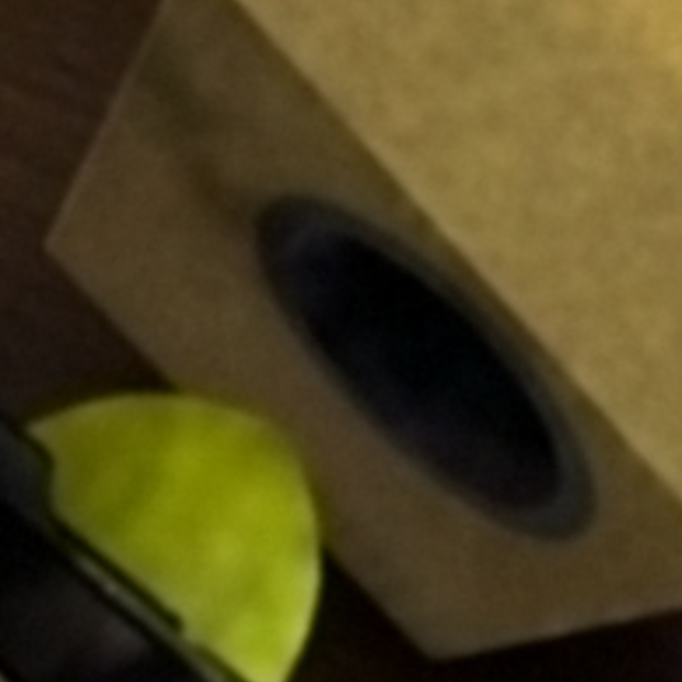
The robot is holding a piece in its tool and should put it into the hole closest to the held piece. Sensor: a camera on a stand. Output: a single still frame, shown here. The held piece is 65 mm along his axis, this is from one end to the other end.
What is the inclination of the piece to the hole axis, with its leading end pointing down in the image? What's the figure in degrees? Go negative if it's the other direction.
-1
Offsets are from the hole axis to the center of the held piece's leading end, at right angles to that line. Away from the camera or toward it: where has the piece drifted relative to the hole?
Toward it
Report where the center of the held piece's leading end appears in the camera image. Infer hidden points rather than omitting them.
[279, 433]
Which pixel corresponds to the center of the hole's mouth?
[420, 375]
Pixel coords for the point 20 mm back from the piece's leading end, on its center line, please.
[168, 543]
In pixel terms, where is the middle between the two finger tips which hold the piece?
[74, 657]
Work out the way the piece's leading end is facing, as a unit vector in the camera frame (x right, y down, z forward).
[0.66, -0.71, 0.26]
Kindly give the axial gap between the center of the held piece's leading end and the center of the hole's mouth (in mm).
20.8 mm
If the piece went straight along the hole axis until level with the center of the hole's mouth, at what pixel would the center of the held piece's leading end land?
[391, 326]
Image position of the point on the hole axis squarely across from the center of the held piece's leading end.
[311, 481]
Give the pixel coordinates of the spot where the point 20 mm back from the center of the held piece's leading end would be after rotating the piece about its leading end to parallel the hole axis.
[167, 541]
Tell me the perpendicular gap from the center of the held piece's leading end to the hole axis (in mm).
8.4 mm
